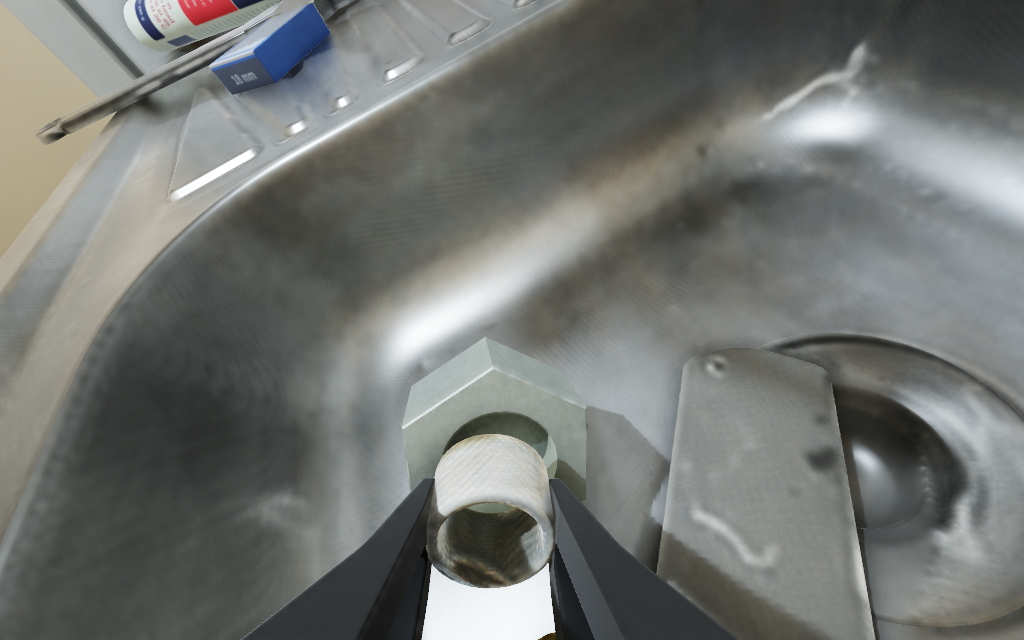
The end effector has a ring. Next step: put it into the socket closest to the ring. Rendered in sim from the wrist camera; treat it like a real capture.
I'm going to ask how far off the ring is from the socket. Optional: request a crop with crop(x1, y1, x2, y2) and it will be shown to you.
crop(390, 320, 630, 560)
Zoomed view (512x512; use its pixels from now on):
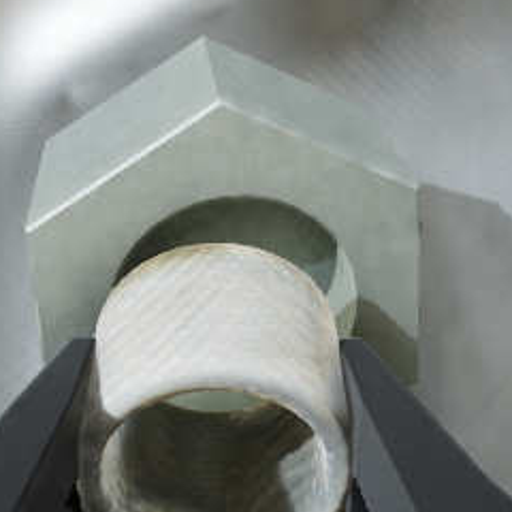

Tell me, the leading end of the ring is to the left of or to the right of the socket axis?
Left

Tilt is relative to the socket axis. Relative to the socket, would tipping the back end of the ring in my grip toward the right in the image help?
Yes

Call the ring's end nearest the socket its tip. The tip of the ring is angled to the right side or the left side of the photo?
It is angled to the right side.

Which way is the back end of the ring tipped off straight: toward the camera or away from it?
The back end is tipped away from the camera.

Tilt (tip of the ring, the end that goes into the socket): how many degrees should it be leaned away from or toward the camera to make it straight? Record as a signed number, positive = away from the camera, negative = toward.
8.6°
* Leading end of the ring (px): (216, 337)
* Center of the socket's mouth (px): (234, 310)
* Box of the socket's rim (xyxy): [107, 195, 356, 419]
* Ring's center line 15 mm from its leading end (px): (215, 438)
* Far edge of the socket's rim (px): (251, 416)
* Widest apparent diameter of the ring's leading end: 239 px
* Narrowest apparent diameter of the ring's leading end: 184 px
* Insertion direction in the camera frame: [-0.13, -0.24, 0.96]
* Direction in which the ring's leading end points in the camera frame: [-0.03, -0.39, 0.92]
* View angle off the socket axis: 32.7°
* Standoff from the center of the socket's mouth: 0.5 cm
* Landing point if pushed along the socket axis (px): (213, 314)
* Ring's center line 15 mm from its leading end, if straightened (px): (228, 419)
